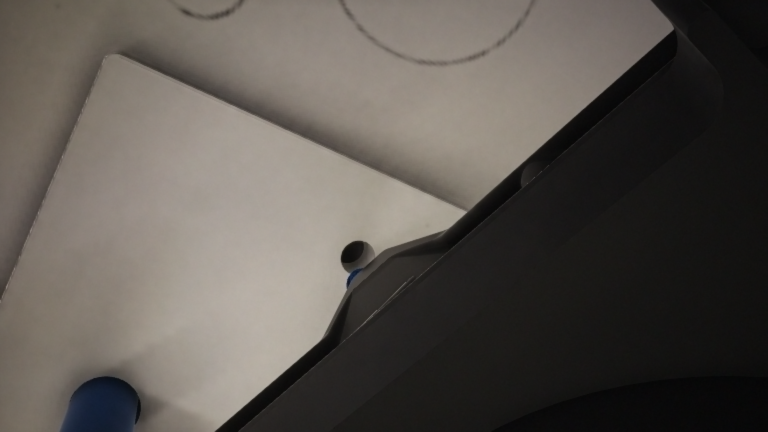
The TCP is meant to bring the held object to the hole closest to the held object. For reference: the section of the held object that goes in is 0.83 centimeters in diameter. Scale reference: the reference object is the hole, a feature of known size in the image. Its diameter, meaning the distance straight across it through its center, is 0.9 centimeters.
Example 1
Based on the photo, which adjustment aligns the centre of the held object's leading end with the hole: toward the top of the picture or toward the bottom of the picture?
Up

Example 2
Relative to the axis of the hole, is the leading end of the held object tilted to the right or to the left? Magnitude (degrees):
Left, 4.7 degrees

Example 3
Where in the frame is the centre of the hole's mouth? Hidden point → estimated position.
(358, 258)

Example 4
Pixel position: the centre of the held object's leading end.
(361, 284)

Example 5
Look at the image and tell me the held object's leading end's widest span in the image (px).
33 px

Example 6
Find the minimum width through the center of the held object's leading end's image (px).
31 px

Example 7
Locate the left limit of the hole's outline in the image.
(341, 258)

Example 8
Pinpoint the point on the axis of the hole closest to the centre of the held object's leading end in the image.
(363, 263)

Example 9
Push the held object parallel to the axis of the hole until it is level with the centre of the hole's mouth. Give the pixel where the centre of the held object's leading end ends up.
(355, 277)
